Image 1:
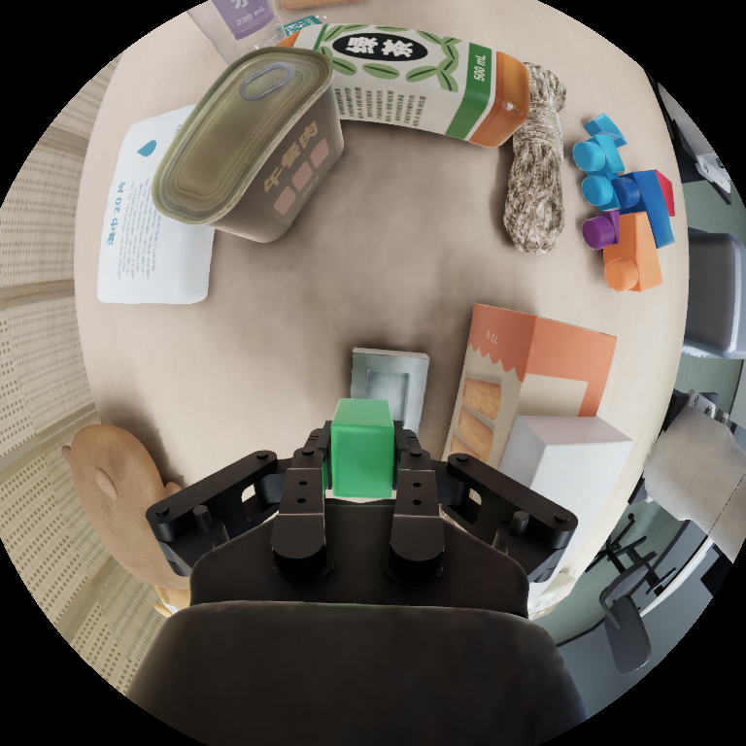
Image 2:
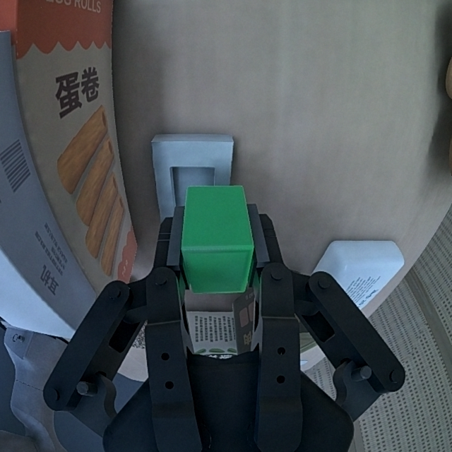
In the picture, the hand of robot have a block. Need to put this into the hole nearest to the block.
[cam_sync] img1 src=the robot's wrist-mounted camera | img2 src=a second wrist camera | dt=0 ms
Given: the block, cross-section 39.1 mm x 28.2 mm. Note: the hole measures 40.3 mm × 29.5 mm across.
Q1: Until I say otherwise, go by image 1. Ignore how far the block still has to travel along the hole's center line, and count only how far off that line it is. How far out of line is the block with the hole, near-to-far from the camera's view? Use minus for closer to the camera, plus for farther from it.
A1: +5.5 mm
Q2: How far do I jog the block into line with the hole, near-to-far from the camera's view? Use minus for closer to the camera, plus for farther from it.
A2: -5.5 mm
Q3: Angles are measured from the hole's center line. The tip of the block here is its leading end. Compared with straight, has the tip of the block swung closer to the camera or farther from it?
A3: farther
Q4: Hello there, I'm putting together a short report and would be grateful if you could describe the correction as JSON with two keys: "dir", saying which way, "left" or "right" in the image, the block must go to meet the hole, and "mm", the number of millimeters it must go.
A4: {"dir": "right", "mm": 15.0}
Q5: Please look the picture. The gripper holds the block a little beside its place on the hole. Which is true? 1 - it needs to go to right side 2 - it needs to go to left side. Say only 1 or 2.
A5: 1
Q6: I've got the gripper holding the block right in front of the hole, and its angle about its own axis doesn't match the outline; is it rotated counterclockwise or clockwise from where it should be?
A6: It's rotated 3° counterclockwise from where it should be.
